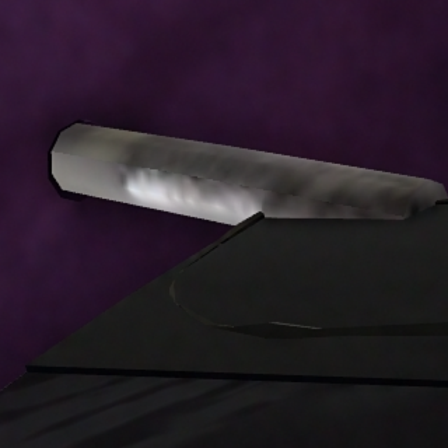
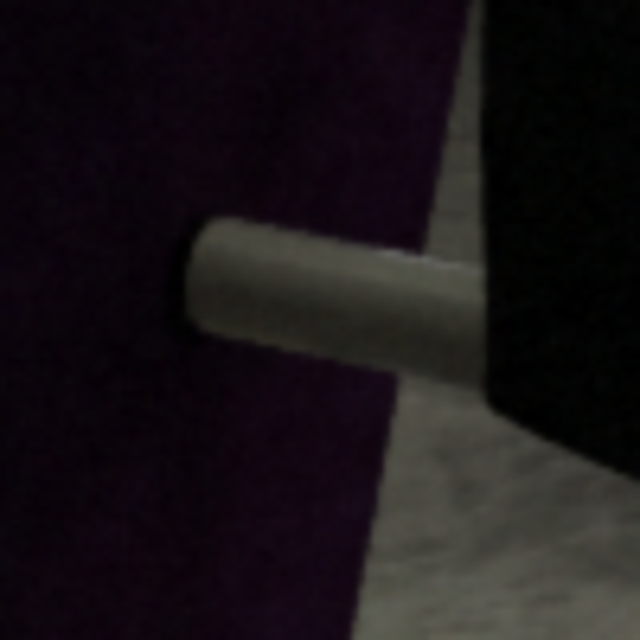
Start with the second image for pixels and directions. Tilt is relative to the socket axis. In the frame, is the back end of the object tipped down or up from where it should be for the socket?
down
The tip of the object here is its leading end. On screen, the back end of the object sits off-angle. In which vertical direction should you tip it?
Up
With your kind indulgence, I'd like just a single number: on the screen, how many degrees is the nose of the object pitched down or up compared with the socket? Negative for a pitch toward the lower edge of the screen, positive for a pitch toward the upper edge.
+2.6°
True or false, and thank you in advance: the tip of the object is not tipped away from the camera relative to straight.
False
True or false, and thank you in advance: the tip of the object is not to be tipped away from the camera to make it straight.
True
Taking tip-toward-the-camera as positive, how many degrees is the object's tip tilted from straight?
-1.8 degrees
